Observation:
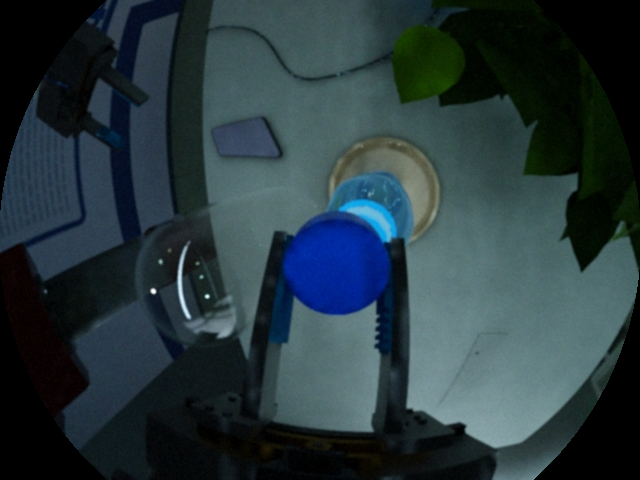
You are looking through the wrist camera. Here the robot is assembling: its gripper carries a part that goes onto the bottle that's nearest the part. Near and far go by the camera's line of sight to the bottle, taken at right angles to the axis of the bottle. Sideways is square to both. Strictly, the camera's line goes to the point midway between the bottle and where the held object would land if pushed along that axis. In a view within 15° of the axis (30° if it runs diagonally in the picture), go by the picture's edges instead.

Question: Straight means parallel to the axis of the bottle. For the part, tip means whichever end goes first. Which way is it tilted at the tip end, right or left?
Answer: left
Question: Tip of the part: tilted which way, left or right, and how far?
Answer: 11° to the left
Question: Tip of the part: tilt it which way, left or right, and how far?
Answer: 11° to the right
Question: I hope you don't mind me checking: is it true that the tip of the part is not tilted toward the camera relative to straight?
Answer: Yes
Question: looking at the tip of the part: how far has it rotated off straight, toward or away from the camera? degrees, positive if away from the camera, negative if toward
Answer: +7°
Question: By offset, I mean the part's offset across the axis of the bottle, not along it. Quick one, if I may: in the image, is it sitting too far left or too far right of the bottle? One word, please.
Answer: left
